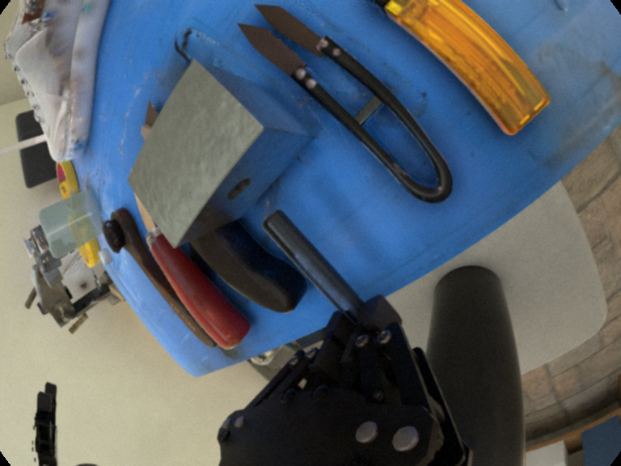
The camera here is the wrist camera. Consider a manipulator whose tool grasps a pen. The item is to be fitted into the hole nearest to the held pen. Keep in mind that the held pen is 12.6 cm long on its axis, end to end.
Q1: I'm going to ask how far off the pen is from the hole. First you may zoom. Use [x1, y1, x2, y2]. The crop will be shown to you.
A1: [180, 130, 320, 270]
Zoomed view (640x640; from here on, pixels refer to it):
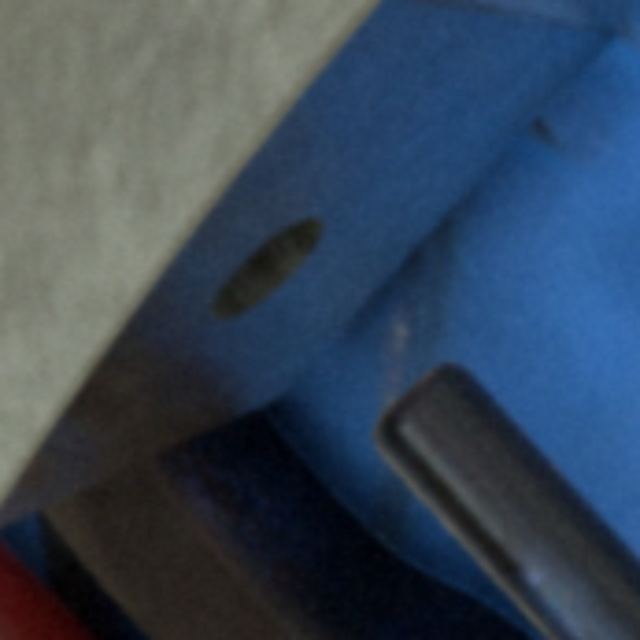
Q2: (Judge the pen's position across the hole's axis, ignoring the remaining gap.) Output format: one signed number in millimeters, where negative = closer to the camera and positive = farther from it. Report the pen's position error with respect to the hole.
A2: 7.5
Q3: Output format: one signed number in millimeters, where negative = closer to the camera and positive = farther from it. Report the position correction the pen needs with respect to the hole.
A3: -7.5
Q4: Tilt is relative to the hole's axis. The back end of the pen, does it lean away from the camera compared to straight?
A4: Yes
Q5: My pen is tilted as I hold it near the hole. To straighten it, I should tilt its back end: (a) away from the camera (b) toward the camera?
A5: b
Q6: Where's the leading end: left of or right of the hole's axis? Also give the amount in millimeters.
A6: 2.1 mm right
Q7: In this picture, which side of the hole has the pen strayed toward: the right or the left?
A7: It has strayed toward the right.
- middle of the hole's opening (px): [268, 269]
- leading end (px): [408, 389]
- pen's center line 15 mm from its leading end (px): [523, 518]
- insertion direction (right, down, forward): [-0.67, -0.74, -0.02]
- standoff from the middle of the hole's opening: 14.1 mm
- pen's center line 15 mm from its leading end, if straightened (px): [524, 520]
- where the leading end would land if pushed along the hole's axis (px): [303, 271]
